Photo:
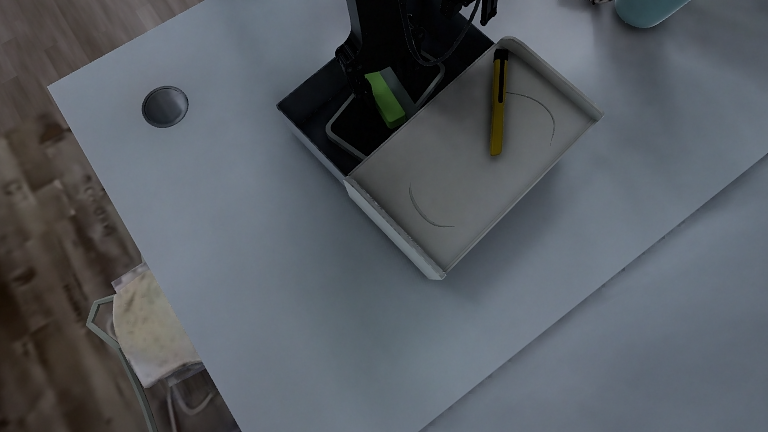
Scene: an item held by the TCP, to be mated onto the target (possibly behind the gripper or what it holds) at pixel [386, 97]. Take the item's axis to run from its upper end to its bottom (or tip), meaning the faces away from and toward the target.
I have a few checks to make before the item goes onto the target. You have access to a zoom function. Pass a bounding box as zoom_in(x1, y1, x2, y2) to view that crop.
zoom_in(260, 0, 470, 210)
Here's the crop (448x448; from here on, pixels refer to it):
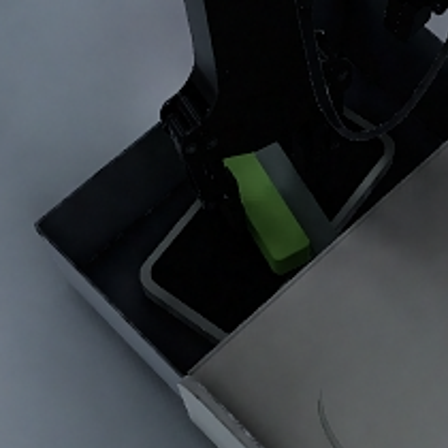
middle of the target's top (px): x=270, y=208
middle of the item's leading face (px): x=270, y=203
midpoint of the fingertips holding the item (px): x=269, y=198
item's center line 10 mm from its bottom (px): x=269, y=191
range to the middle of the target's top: 41.5 cm
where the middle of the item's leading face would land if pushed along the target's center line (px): x=270, y=210
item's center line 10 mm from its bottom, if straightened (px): x=270, y=192
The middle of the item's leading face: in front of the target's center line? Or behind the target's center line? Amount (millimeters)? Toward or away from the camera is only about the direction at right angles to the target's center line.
in front, 0.9 mm
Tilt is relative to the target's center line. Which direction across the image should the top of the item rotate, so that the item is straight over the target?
Right
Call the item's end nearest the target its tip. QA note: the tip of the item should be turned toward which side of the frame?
Left
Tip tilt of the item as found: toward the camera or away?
As found, the tip is tilted 4° toward the camera.
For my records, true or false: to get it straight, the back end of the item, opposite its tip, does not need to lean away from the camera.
True
